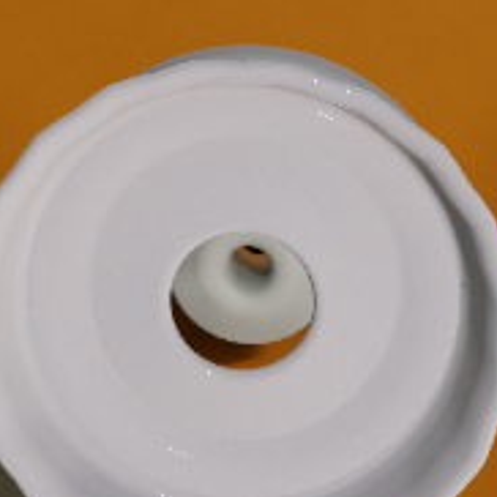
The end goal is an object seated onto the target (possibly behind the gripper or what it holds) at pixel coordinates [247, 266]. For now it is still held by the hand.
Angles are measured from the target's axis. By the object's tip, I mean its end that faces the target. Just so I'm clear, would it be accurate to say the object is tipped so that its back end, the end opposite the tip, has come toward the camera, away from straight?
Yes
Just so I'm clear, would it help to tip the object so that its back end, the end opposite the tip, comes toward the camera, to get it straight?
No
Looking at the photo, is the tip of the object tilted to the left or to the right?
To the left.
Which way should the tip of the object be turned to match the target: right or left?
Right
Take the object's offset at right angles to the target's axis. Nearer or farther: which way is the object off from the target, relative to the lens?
Nearer
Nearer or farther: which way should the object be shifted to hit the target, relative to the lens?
Farther
